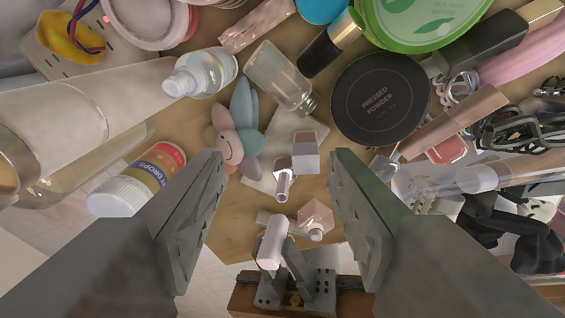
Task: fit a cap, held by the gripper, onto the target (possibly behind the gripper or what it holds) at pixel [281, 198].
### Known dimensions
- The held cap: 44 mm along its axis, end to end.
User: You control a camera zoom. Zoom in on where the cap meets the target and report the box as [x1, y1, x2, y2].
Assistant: [220, 160, 330, 270]
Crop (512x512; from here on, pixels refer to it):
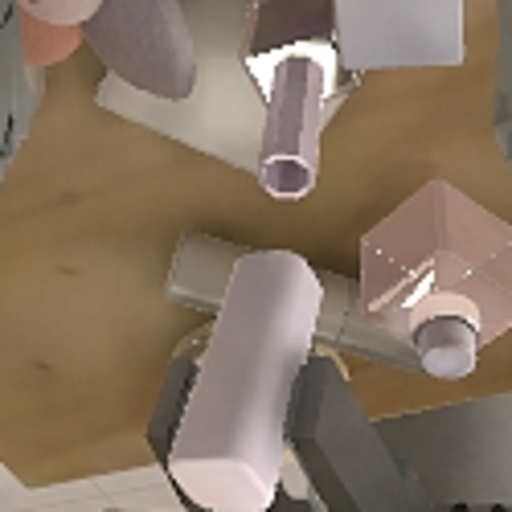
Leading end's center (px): [278, 278]
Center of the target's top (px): [286, 176]
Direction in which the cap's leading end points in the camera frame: [0.22, -0.56, 0.80]
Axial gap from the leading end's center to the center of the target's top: 35.0 mm
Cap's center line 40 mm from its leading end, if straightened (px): [255, 464]
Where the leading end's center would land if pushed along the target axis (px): [293, 160]

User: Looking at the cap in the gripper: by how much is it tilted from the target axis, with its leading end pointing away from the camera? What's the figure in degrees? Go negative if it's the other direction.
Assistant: -3.8

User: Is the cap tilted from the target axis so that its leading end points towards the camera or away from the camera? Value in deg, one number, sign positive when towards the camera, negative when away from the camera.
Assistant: 3.8

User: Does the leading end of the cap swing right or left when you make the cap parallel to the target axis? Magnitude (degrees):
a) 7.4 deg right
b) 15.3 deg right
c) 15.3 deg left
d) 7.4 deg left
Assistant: d

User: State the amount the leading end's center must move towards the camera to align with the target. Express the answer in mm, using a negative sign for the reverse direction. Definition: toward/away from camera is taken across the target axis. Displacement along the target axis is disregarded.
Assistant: -5.2

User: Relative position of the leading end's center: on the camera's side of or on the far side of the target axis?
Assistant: Camera's side
